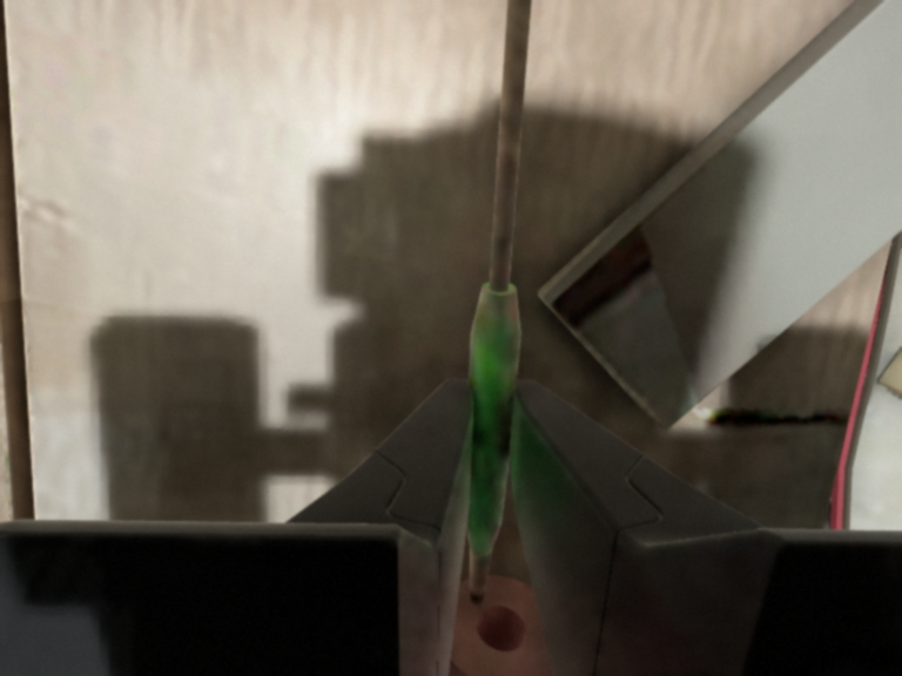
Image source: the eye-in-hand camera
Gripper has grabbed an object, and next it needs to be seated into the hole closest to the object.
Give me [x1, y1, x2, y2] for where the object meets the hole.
[380, 486, 570, 676]
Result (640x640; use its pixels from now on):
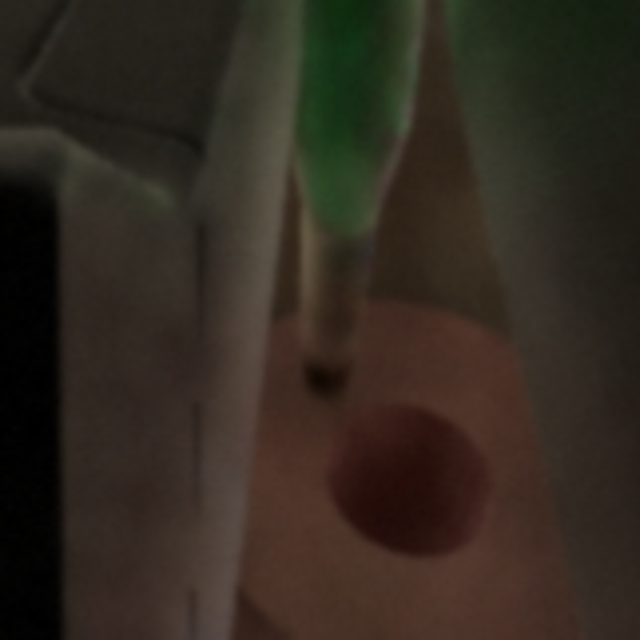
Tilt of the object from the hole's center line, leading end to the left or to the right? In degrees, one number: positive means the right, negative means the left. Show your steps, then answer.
Leading end at x=326, y=380
20 mm back along its center line: x=343, y=143
If it were straight, that would be at x=386, y=145
The difference has a component of 41.7 px to the left
At about 17.9 px/mm, that's 41.7 / 17.9 = 2.3 mm
Its back end leans asin(2.3 / 20) = 7° that way, so its leading end points to the right
Answer: 7
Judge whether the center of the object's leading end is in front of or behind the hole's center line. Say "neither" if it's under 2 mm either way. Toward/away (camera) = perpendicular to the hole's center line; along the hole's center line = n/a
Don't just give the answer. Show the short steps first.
Leading end at x=326, y=380, hole at x=408, y=477
Gap along the axis ≈ 1.2 mm
Pushed straight in, it lands at x=323, y=393
Its miss has a component of 51.8 px away from the viewer
Scale that way ≈ 13.85 px/mm
Offset = 51.8 / 13.85 = 3.7 mm
Answer: behind
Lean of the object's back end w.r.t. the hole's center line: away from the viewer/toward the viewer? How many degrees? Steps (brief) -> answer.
If it were straight, the object would be seen about 40° from end-on
It's seen about 38° from end-on
Its back end leans 40 - 38 = 2° toward the viewer, so its leading end points away from the viewer
Answer: toward, 2°
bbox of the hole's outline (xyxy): [324, 404, 493, 556]
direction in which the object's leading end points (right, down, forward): [-0.03, 0.87, 0.49]
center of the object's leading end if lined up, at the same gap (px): x=412, y=464
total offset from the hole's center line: 7.3 mm
